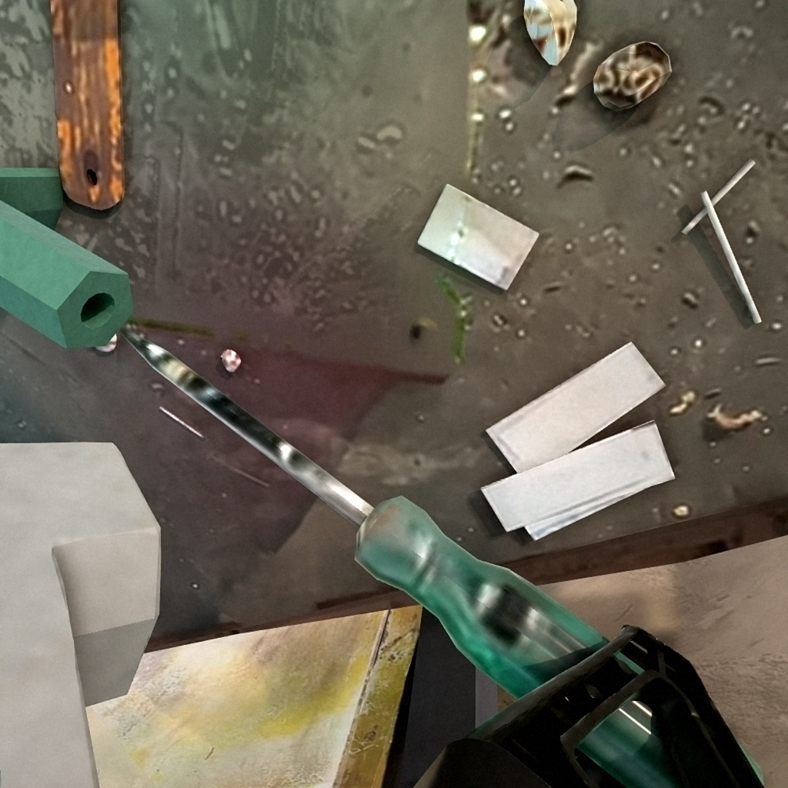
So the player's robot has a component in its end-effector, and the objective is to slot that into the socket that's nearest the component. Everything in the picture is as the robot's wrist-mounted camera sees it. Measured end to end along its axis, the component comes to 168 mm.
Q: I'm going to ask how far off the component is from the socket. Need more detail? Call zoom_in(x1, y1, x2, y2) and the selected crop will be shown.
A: zoom_in(30, 270, 230, 470)
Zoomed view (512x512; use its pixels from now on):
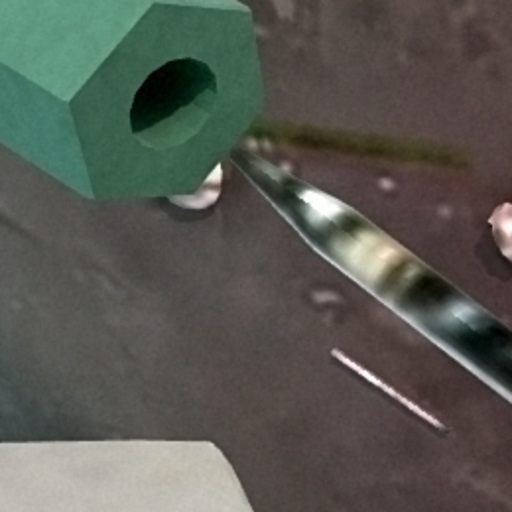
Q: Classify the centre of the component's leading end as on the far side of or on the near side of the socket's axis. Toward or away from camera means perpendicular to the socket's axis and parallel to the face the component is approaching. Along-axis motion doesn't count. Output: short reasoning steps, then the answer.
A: Leading end at (236, 154), socket at (174, 104)
Gap along the axis ≈ 1.1 mm
Pushed straight in, it lands at (228, 149)
Its miss has a component of 70.3 px to the far side
Scale that way ≈ 7.34 px/mm
Offset = 70.3 / 7.34 = 9.6 mm
So: far side
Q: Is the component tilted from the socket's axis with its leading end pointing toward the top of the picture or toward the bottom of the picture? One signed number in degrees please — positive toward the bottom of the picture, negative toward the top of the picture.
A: -5
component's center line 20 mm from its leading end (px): (376, 261)
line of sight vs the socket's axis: 49°
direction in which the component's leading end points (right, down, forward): [-0.80, -0.55, 0.26]
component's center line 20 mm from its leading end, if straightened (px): (388, 246)
